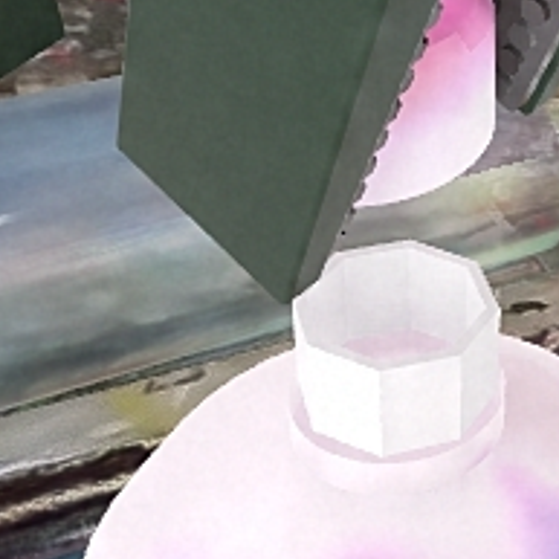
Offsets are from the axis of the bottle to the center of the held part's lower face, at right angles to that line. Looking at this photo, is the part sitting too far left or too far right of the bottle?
It's sitting too far left.
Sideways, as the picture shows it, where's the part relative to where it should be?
Too far left
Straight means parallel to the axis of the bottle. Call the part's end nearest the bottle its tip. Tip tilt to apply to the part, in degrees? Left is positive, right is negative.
+2.0°
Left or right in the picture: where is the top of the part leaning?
Left
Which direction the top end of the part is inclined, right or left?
It is inclined to the left.
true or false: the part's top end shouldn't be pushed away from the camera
false
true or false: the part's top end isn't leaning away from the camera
true
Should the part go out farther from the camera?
No
